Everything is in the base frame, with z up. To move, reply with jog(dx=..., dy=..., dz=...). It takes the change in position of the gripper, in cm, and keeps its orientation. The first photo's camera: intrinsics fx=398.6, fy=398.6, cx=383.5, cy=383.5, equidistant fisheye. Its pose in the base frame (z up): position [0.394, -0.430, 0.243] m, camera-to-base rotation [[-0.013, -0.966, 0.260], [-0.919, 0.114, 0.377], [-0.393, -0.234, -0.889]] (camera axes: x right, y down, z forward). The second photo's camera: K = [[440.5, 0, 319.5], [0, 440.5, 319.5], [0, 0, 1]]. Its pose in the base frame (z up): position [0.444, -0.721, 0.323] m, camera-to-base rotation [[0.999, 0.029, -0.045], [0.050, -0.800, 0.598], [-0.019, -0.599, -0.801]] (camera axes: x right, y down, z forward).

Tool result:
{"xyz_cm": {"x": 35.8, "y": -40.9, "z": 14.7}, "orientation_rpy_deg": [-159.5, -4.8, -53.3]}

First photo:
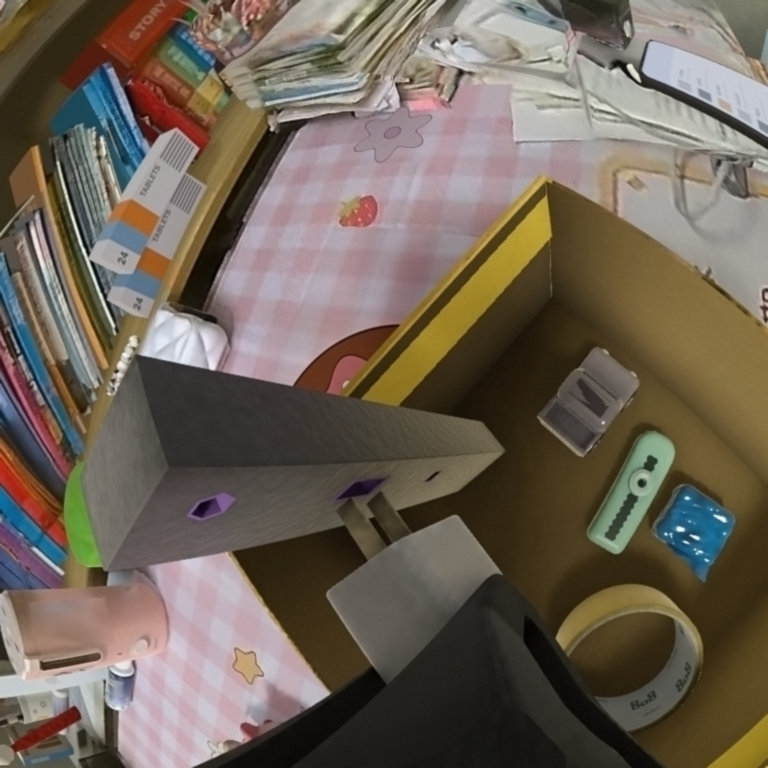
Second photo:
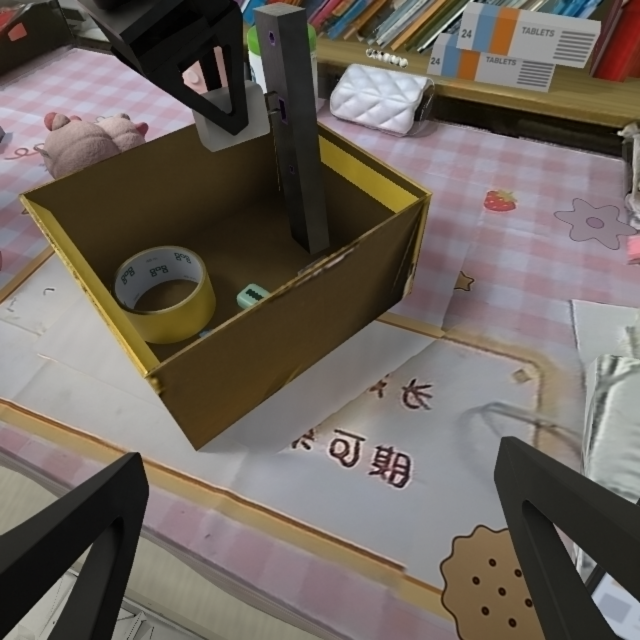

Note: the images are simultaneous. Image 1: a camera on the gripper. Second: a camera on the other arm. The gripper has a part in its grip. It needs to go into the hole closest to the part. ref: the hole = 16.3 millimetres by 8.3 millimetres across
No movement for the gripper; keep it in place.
jog(dx=0.0, dy=0.0, dz=0.0)

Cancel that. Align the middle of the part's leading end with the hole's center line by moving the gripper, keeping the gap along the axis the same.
jog(dx=-0.1, dy=0.2, dz=-1.0)

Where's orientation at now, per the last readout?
[-159.5, -4.8, -53.3]
